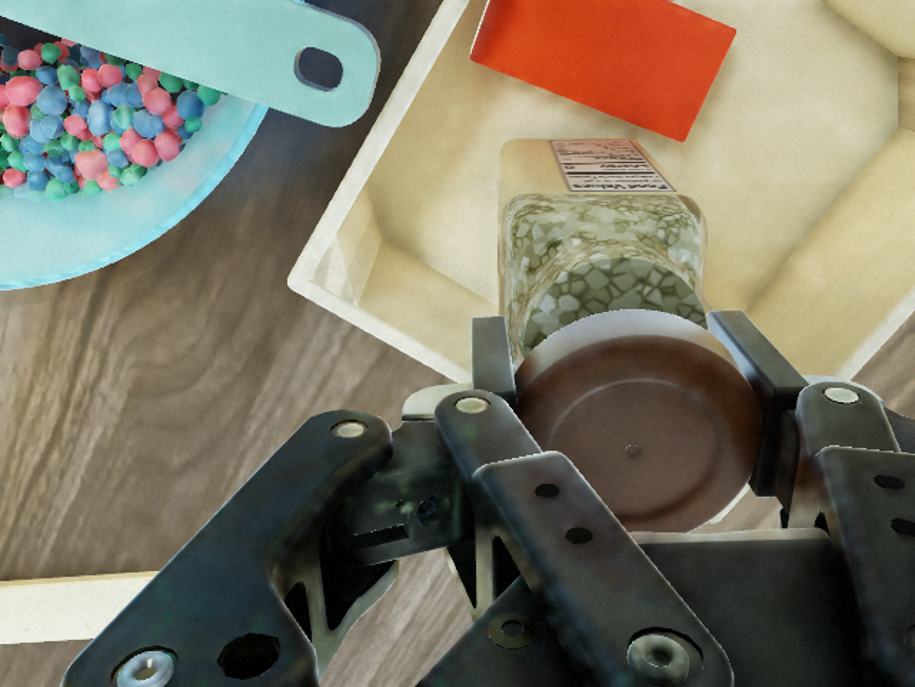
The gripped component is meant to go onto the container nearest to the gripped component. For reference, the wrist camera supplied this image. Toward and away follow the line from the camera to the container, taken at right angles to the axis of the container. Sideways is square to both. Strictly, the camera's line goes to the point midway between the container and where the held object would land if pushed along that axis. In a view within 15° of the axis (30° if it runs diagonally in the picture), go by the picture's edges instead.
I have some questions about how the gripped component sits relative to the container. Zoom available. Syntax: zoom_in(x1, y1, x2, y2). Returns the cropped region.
zoom_in(380, 217, 850, 687)
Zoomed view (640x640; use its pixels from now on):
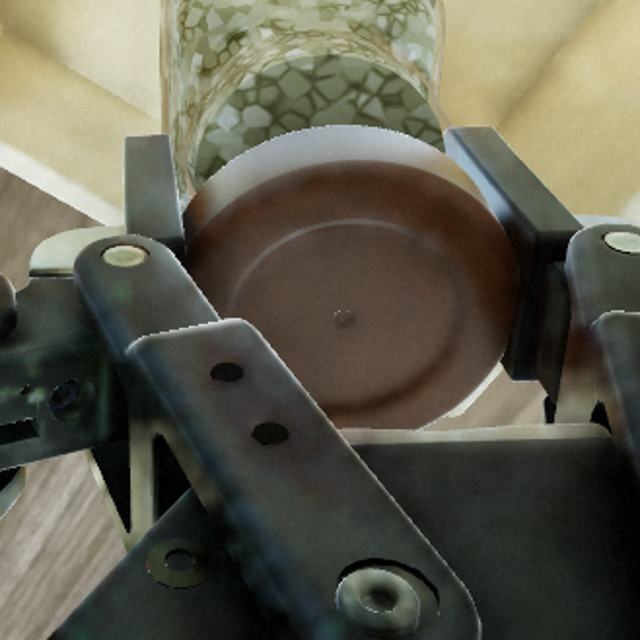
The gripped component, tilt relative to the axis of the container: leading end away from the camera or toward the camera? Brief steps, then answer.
Leading end at (329, 271)
10 mm back along its center line: (342, 313)
If it were straight, that would be at (342, 309)
The difference has a component of 4.1 px away from the camera
At about 6.67 px/mm, that's 4.1 / 6.67 = 0.6 mm
Its back end leans asin(0.6 / 10) = 3° that way, so its leading end points toward the camera
Answer: Toward
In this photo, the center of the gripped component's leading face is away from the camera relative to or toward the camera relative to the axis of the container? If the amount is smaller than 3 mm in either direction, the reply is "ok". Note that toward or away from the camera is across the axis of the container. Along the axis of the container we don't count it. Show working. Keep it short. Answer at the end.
Leading end at (329, 271), container at (320, 176)
Gap along the axis ≈ 4.2 mm
Pushed straight on, it lands at (324, 256)
Its miss has a component of 77.2 px away from the camera
Scale that way ≈ 6.44 px/mm
Offset = 77.2 / 6.44 = 12.0 mm
Answer: Away
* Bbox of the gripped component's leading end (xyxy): [166, 123, 496, 399]
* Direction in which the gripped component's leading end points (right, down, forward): [0.02, -0.46, 0.89]
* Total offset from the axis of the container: 12.4 mm
